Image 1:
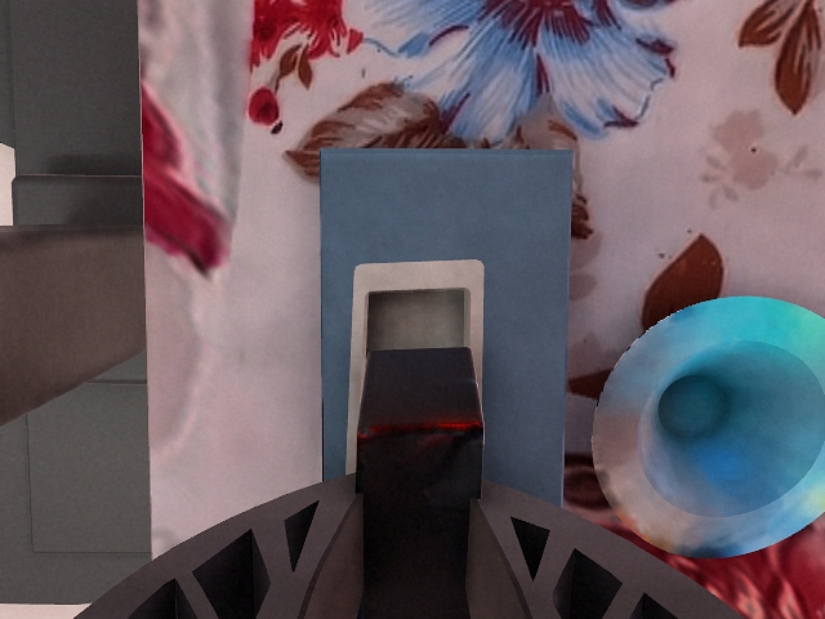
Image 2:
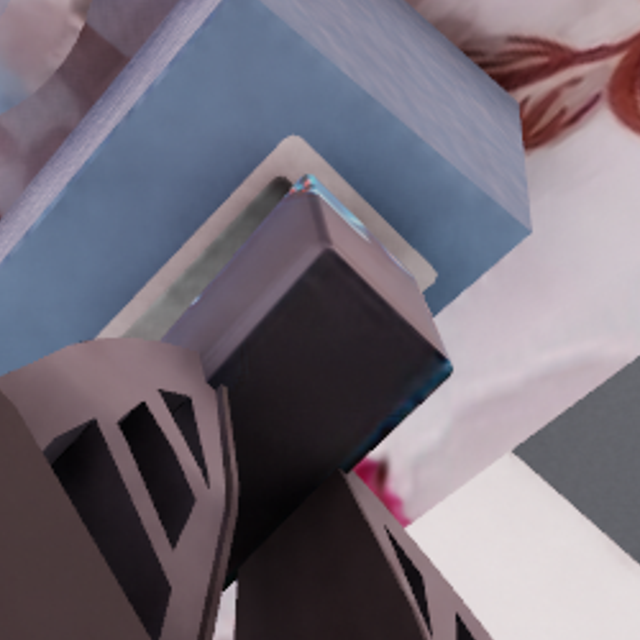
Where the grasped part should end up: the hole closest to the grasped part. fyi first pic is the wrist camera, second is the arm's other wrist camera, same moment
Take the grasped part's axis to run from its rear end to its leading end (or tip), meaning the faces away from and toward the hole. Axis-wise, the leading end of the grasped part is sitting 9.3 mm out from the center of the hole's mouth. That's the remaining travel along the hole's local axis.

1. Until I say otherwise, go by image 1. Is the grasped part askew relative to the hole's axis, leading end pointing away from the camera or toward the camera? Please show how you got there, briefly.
Leading end at [413, 461]
20 mm back along its center line: [413, 534]
If it were straight, that would be at [414, 504]
The difference has a component of 32.1 px away from the camera
At about 6.61 px/mm, that's 32.1 / 6.61 = 4.9 mm
Its rear end leans asin(4.9 / 20) = 14° that way, so its leading end points toward the camera
Answer: Toward
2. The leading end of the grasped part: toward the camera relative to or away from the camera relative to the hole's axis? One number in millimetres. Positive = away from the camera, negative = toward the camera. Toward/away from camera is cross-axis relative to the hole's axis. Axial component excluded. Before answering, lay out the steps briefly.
Image 1: leading end at [413, 461], hole at [411, 412]
Image 2: leading end at [245, 354], hole at [225, 342]
Let g be the gap along the axis, d the offset away from image 1's camera, and s the offset to the right in image 1
s ≈ 0.0 mm
In image 1 it looks 8.2 mm out along the axis: 0.25 g + 0.97 d = 8.2
In image 2 it looks 0.8 mm out along the axis: 0.57 g - 0.74 d - 0.35 s = 0.8
Solving: g = 9.3 mm, d = 6.1 mm
Answer: 6.1
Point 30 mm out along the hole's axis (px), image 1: [413, 464]
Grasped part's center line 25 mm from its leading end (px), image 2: [255, 454]
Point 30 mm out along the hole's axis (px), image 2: [188, 497]
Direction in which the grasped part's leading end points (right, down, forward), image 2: [-0.02, -0.42, 0.91]
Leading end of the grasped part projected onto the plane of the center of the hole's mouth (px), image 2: [254, 312]
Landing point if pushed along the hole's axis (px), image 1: [413, 445]
